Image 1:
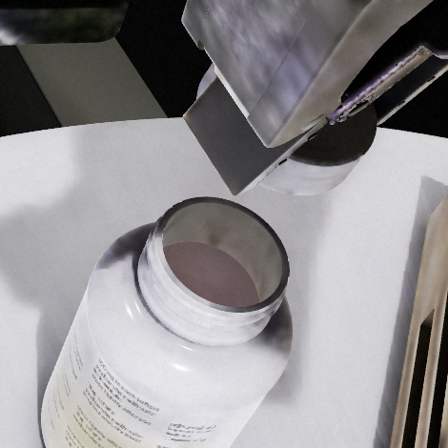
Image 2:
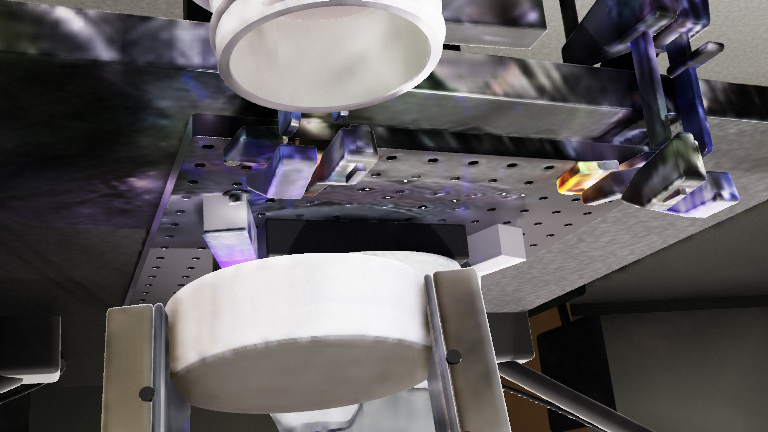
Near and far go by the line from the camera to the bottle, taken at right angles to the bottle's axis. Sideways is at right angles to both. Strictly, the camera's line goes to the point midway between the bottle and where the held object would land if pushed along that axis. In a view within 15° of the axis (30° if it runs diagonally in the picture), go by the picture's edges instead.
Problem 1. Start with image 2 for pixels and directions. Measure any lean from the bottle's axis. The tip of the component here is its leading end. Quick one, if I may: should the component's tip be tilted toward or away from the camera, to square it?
Toward
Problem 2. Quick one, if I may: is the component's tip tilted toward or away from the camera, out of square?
Away
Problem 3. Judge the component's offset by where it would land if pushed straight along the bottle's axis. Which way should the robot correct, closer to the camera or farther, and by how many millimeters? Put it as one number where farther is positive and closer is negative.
-7.6 mm
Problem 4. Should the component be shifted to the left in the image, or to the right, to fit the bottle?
It should be shifted to the right.
